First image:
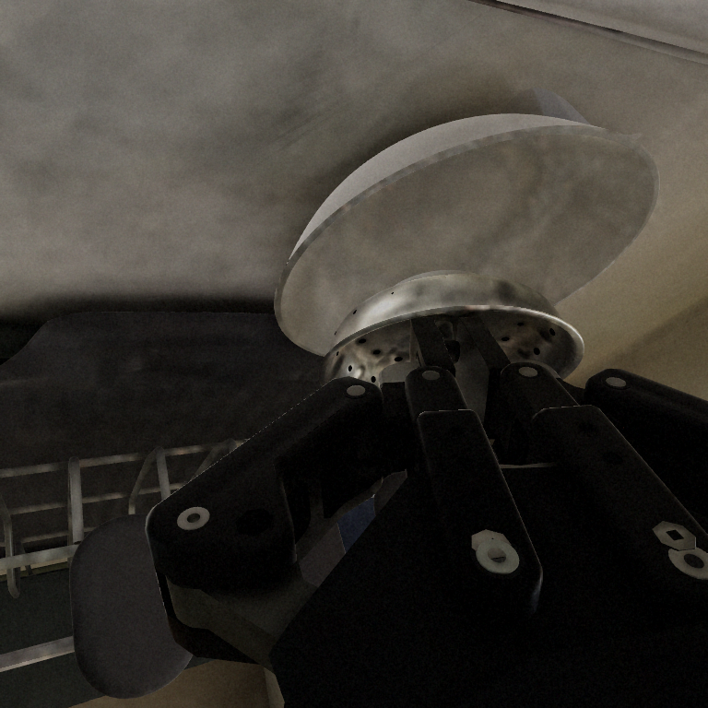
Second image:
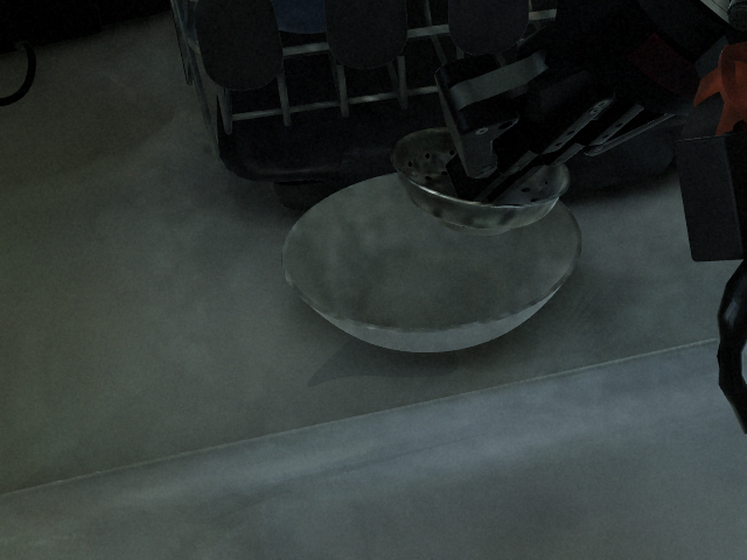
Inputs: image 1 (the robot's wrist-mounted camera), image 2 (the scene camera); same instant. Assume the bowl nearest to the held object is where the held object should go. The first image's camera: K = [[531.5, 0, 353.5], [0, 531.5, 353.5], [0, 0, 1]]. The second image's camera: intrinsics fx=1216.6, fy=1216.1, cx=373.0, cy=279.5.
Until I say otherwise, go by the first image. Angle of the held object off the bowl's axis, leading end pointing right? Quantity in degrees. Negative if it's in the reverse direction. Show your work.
Leading end at (437, 303)
10 mm back along its center line: (440, 330)
If it were straight, that would be at (446, 329)
The difference has a component of 5.8 px left
At about 3.15 px/mm, that's 5.8 / 3.15 = 1.8 mm
Its tail end leans asin(1.8 / 10) = 10° that way, so its leading end points right
Answer: 10
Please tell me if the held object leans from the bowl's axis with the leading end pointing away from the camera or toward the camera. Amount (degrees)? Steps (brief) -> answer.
If it were straight, the held object would be seen about 65° from end-on
It's seen about 59° from end-on
Its tail end leans 65 - 59 = 6° toward the camera, so its leading end points away from the camera
Answer: Away, 6°
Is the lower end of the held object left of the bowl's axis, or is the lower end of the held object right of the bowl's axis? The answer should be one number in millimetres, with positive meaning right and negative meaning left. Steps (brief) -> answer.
Leading end at (437, 303), bowl at (460, 277)
Gap along the axis ≈ 14.0 mm
Pushed straight in, it lands at (424, 268)
Its miss has a component of 30.2 px left
Scale that way ≈ 2.9 px/mm
Offset = 30.2 / 2.9 = 10.4 mm
Answer: -10.4
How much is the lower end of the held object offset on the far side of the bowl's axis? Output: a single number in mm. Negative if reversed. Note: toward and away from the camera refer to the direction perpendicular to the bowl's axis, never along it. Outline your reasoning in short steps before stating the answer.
The first image: leading end at (437, 303), bowl at (460, 277)
The second image: leading end at (472, 215), bowl at (431, 242)
Let g be the gap along the axis, d the offset away from the first image's camera, and s the offset to the right in the first image
s ≈ -10.4 mm
In the first image it looks 5.1 mm out along the axis: 0.9 g + 0.44 d + 0.01 s = 5.1
In the second image it looks 19.5 mm across the axis (right is positive): -0.78 d - 0.63 s = 19.5
Solving: g = 13.9 mm, d = -16.6 mm
Answer: -16.6
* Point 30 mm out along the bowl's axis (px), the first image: (488, 350)
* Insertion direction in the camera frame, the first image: [-0.25, -0.89, 0.38]
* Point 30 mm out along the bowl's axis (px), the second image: (426, 186)
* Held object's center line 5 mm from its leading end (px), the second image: (474, 205)
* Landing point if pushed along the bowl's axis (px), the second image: (474, 241)
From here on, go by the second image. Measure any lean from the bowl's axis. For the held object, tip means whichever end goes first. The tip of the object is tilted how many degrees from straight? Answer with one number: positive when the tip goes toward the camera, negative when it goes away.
+4°
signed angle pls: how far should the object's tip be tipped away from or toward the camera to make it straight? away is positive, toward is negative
+4°
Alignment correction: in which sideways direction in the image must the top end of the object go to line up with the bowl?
Left
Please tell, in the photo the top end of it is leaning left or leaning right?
right
